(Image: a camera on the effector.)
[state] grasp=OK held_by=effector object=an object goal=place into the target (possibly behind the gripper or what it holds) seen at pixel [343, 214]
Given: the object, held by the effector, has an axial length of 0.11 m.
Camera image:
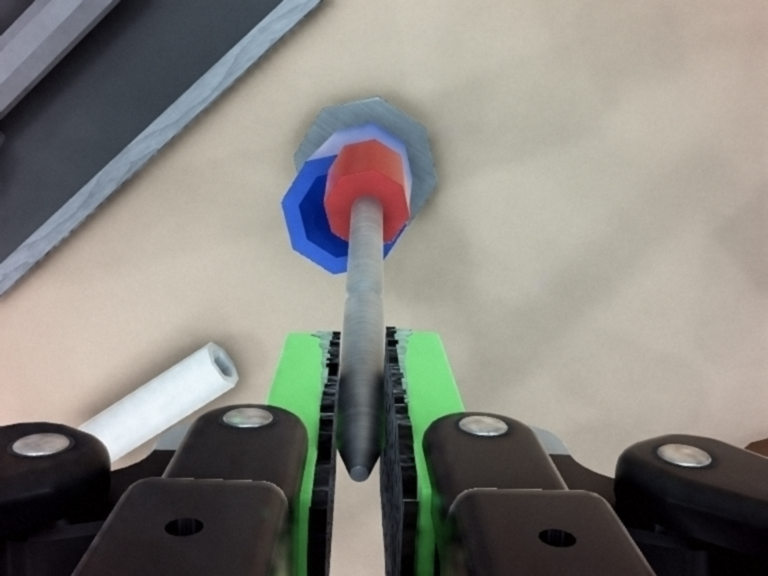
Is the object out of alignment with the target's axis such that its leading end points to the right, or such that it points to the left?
Left
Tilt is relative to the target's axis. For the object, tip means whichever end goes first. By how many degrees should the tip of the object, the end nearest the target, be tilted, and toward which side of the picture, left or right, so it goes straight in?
3° to the right
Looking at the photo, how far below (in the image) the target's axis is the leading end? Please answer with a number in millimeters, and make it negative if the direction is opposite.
-10
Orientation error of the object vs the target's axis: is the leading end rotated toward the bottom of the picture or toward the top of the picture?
Up
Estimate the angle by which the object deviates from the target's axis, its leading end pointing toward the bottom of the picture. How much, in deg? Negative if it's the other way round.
-12
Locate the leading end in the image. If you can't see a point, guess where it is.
(367, 176)
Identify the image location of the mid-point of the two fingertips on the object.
(360, 403)
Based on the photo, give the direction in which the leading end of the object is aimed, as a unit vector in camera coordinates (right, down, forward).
[-0.01, -0.47, 0.88]
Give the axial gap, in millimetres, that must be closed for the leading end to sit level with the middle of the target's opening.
Hard to tell from nearly end-on: probably 0 to 19 mm. A side view would settle it.
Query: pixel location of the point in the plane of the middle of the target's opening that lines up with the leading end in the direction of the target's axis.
(369, 173)
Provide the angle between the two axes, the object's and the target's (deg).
13°
